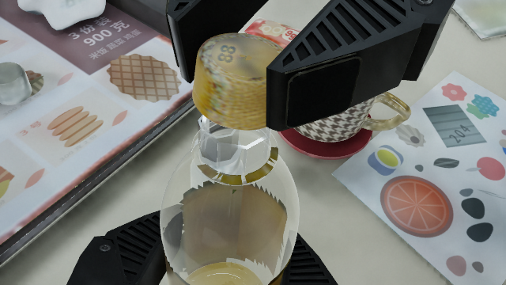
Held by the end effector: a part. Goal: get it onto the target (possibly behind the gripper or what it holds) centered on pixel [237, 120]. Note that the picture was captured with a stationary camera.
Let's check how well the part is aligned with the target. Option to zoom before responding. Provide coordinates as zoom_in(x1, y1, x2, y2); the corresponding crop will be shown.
zoom_in(140, 20, 300, 180)
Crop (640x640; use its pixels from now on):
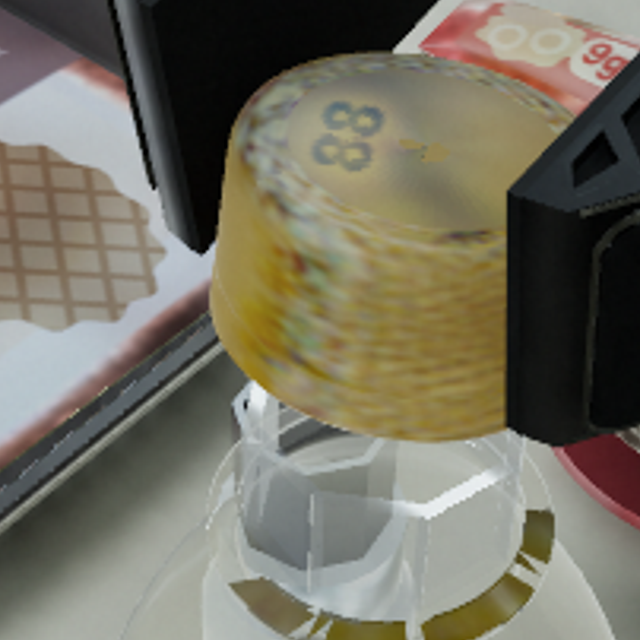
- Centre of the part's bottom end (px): [398, 320]
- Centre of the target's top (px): [389, 403]
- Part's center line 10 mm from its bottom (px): [416, 219]
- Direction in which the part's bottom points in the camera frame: [-0.16, 0.73, 0.66]
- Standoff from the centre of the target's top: 9.7 mm
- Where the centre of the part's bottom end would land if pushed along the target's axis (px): [392, 401]
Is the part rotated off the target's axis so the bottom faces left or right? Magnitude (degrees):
4.3 degrees left
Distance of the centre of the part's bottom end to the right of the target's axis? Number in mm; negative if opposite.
0.2
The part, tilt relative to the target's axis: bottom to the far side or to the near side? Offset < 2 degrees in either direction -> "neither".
Near side
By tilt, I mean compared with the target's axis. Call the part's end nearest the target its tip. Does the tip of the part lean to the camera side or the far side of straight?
It leans to the camera side, by 7.9°.
